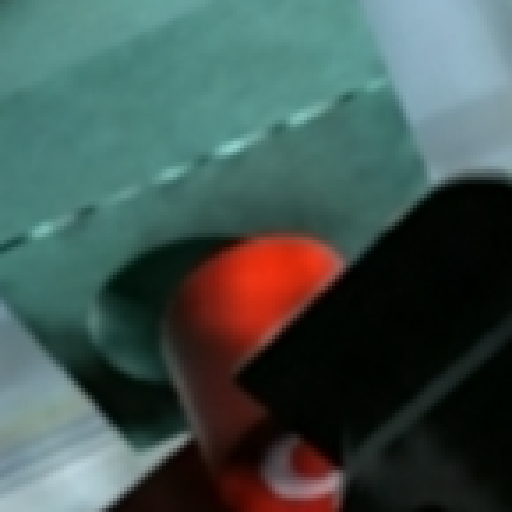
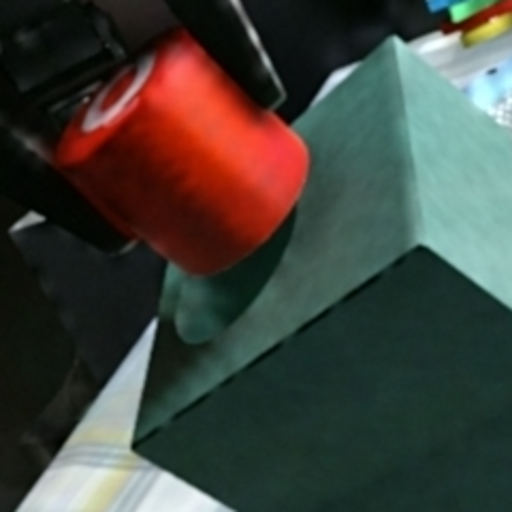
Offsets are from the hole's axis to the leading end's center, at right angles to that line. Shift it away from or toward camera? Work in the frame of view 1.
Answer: Away
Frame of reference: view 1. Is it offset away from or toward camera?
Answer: Toward
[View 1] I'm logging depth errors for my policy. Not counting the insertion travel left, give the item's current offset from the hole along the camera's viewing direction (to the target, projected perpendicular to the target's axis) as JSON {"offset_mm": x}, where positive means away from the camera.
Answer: {"offset_mm": -3.4}
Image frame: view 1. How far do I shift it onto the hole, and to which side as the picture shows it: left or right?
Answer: 8.5 mm to the left
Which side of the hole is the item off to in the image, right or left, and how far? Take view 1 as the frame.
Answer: Right, 8.5 mm
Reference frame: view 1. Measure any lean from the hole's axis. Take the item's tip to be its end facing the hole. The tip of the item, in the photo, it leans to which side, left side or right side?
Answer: left
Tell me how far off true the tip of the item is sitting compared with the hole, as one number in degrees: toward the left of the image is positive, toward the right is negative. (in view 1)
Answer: 7°
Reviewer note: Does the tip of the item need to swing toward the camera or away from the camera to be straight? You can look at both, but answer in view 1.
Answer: The tip needs to swing 2° toward the camera.
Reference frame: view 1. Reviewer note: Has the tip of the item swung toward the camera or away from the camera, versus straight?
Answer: The tip has swung 2° away from the camera.
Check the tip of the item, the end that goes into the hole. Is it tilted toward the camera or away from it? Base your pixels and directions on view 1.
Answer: Away from it
